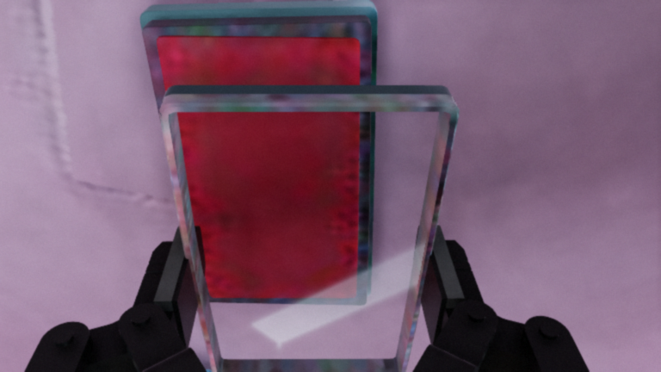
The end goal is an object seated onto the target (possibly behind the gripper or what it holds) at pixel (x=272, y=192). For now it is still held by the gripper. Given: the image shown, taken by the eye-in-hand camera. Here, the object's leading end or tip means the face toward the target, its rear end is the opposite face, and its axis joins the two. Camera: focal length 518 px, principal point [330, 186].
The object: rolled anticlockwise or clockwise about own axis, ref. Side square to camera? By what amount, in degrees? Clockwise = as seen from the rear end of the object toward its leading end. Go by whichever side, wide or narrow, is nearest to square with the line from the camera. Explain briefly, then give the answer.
Across its leading end, its midline runs from [193, 257] to [421, 254]
Square to the camera, that would run from [193, 258] to [421, 253]
So it's rolled about 0°
So: 0°
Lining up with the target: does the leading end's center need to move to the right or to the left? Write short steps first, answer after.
Leading end at [308, 255], target at [272, 192]
Gap along the axis ≈ 23.9 mm
Pushed straight on, it lands at [311, 213]
Its miss has a component of 42.3 px to the right
Scale that way ≈ 2.68 px/mm
Offset = 42.3 / 2.68 = 15.8 mm
So: Left
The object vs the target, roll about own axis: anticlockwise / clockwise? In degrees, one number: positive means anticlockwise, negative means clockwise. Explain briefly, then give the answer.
Across its leading end, its midline runs from [193, 257] to [421, 254]
Matched to the target, that would run from [194, 261] to [421, 250]
So it's rolled about 3° clockwise
So: -3
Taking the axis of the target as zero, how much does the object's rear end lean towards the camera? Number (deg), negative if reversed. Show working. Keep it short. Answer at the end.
If it were straight, the object would be seen about 42° from end-on
It's seen about 46° from end-on
Its rear end leans 46 - 42 = 4° further from the camera, so its leading end points nearer to the camera
So: -4
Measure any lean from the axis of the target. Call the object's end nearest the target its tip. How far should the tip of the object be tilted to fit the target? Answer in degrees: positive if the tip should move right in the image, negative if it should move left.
+4°
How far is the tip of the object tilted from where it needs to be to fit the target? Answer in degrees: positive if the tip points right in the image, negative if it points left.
-4°
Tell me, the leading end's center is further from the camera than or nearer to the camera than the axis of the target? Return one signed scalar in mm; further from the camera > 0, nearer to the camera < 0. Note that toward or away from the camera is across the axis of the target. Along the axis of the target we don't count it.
7.3
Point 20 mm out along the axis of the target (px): [265, 226]
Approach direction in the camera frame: [0.02, -0.57, 0.82]
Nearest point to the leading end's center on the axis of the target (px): [263, 233]
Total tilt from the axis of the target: 5°
